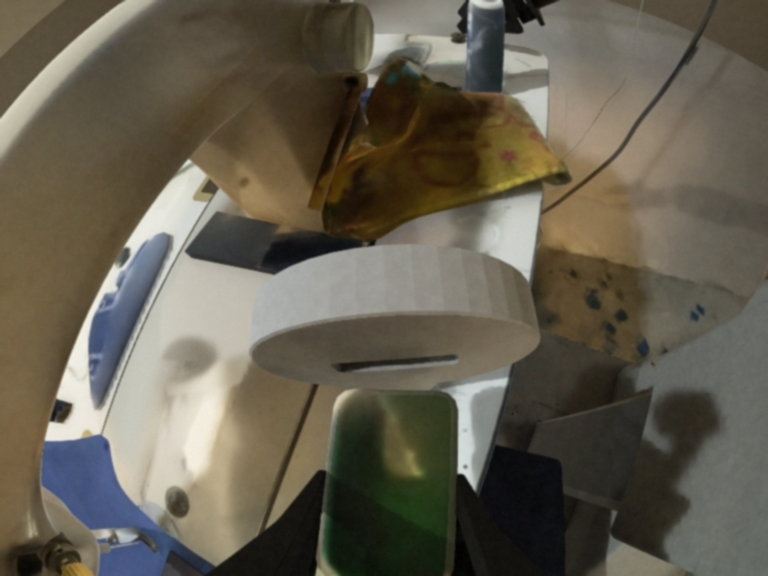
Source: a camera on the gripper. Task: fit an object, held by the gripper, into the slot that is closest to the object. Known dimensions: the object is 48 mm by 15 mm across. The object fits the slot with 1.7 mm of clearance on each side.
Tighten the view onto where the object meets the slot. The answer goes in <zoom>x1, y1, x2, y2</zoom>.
<zoom>200, 276, 500, 576</zoom>
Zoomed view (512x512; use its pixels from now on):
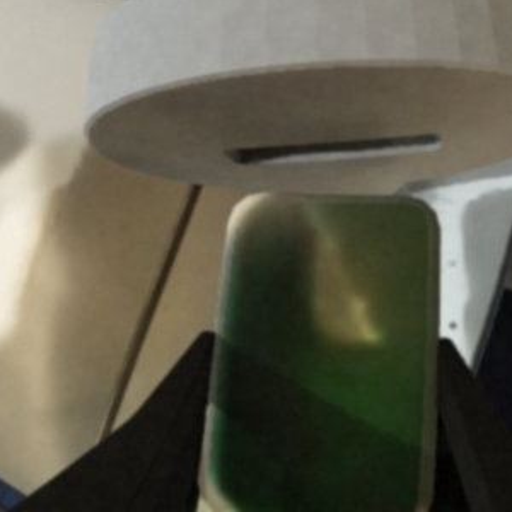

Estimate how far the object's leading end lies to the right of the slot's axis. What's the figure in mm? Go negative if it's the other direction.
0.1

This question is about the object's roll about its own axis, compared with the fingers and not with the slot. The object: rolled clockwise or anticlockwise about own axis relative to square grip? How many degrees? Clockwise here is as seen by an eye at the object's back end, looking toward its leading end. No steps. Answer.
Anticlockwise, 7°

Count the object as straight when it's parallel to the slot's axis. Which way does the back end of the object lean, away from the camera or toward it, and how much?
Toward the camera, 9 degrees.

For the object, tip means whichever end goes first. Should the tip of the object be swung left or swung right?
It should be swung left.

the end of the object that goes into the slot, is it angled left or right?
right

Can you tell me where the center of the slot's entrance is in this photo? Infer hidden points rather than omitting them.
(333, 151)

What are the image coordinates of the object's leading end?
(336, 200)

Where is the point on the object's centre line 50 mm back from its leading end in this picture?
(321, 415)

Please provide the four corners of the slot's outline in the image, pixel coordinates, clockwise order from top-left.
(218, 149), (444, 132), (439, 150), (238, 165)

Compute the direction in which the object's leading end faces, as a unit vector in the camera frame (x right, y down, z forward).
[0.07, -0.83, 0.56]

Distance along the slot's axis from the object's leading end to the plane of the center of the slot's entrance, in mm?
11.7 mm

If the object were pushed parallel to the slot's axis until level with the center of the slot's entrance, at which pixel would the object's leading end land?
(334, 151)
